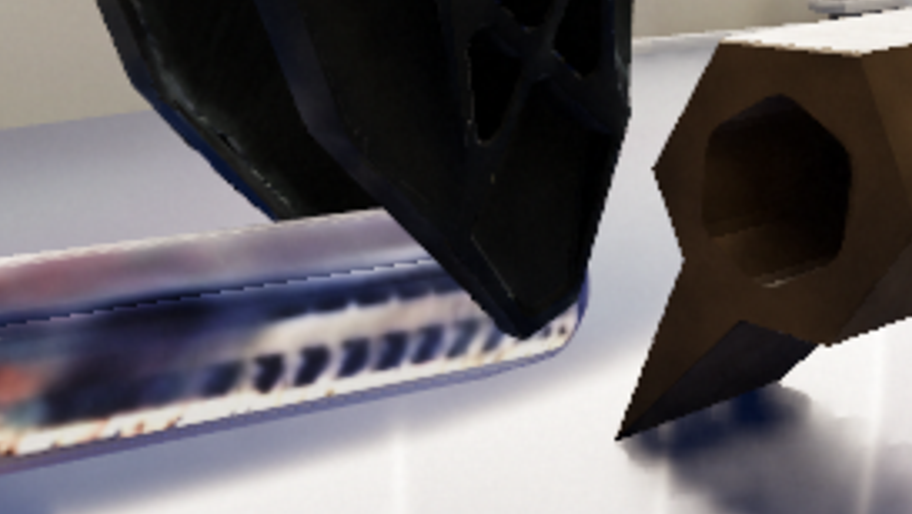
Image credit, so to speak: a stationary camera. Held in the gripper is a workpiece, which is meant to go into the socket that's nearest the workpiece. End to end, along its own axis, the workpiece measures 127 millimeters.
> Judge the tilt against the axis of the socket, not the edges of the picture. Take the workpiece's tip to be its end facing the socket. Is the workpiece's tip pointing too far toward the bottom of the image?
Yes
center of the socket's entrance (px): (771, 193)
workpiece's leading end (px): (552, 276)
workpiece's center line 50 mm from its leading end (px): (79, 356)
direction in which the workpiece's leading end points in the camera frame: [0.83, -0.20, 0.52]
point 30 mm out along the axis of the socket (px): (576, 243)
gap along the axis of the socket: 33.7 mm
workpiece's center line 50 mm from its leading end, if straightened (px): (86, 402)
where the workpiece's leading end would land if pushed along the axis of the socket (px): (773, 216)
